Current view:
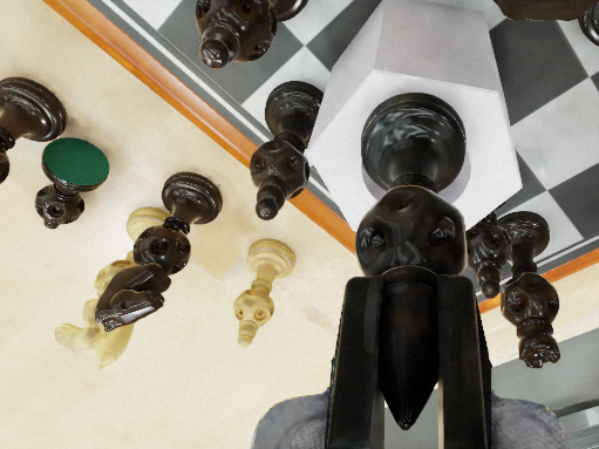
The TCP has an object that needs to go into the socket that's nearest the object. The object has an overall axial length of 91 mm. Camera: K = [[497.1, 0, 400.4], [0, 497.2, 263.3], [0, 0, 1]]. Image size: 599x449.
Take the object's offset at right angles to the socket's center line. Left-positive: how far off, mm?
1.1 mm
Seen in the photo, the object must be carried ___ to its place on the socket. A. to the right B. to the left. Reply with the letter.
A
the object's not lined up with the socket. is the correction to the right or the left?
to the right
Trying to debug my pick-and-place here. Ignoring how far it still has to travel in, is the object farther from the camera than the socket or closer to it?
Closer
